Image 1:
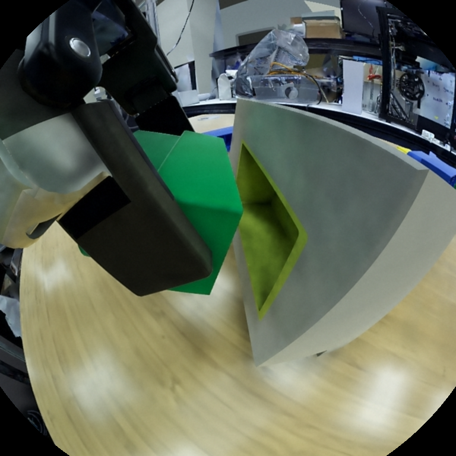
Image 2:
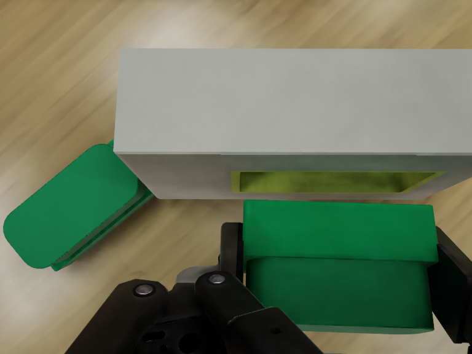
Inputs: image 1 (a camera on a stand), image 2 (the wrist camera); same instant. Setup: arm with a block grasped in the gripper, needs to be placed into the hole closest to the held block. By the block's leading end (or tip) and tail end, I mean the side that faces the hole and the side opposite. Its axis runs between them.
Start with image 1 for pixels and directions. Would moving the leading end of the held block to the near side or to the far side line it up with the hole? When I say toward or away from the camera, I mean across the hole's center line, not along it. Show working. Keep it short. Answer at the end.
Image 1: leading end at (217, 197), hole at (250, 209)
Image 2: leading end at (329, 216), hole at (328, 183)
Let g be the gap along the axis, d the offset away from image 1's camera, and s the offset downward in image 1
s ≈ -4.2 mm
In image 1 it looks 12.2 mm out along the axis: 0.96 g + 0.27 d + 0.01 s = 12.2
In image 2 it looks 0.0 mm across the axis (right is positive): -0.94 d + 0.35 s = 0.0
Solving: g = 13.2 mm, d = -1.6 mm
Answer: Far side

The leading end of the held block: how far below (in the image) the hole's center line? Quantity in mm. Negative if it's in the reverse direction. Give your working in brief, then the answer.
Leading end at (217, 197), hole at (250, 209)
Gap along the axis ≈ 13.2 mm
Pushed straight in, it lands at (252, 199)
Its miss has a component of 11.0 px toward the top of the picture
Scale that way ≈ 2.61 px/mm
Offset = 11.0 / 2.61 = 4.2 mm
Answer: -4.2

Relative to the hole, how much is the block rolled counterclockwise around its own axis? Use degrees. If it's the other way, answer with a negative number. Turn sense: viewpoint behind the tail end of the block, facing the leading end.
1

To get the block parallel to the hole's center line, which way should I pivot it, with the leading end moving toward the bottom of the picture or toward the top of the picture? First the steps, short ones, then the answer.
Leading end at (217, 197)
10 mm back along its center line: (190, 192)
If it were straight, that would be at (190, 196)
The difference has a component of 4.3 px toward the top of the picture
At about 2.76 px/mm, that's 4.3 / 2.76 = 1.6 mm
Its tail end leans asin(1.6 / 10) = 9° that way, so its leading end points toward the bottom of the picture
Answer: Up

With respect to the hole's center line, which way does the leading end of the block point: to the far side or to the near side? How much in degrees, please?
4° to the far side

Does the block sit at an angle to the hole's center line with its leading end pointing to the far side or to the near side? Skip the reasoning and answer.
Far side

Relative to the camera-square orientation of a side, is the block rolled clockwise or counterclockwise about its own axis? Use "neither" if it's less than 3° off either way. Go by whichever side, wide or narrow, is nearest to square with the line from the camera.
Clockwise
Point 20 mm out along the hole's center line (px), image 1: (198, 208)
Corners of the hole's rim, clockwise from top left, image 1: (242, 142), (300, 232), (259, 312), (233, 202)
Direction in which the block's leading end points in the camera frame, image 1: [0.96, 0.16, 0.24]
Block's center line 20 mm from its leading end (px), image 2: (332, 271)
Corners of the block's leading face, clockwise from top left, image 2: (243, 199), (433, 204), (402, 230), (243, 225)
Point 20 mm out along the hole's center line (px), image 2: (330, 236)
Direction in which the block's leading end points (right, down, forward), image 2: [0.03, -0.92, 0.38]
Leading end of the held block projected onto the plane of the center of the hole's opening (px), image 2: (328, 180)
